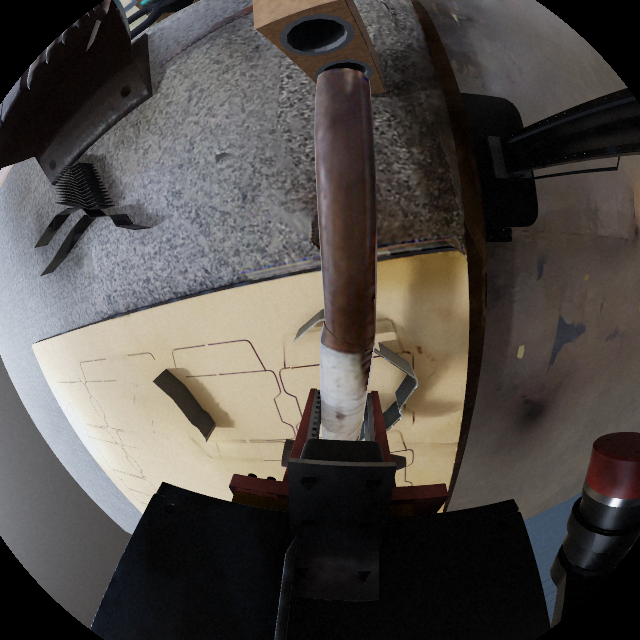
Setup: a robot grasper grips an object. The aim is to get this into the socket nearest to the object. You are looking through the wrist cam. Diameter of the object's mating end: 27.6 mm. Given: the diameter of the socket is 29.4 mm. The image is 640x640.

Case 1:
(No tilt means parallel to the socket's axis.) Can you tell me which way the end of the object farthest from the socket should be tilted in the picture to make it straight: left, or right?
Right
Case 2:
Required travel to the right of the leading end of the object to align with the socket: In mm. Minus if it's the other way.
-8.5
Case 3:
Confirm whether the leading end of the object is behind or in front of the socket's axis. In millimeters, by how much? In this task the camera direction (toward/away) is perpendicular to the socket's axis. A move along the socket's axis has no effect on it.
10.1 mm behind
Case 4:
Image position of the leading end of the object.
(343, 80)
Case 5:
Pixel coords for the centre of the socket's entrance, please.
(317, 36)
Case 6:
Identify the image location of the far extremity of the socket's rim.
(320, 51)
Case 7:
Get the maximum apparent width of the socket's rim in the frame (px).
60
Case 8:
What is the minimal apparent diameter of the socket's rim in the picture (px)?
32
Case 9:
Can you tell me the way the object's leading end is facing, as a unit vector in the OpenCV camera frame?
[-0.01, -0.94, -0.34]
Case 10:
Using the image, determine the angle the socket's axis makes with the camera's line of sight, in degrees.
49
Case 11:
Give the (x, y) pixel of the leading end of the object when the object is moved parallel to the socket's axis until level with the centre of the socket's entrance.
(336, 45)
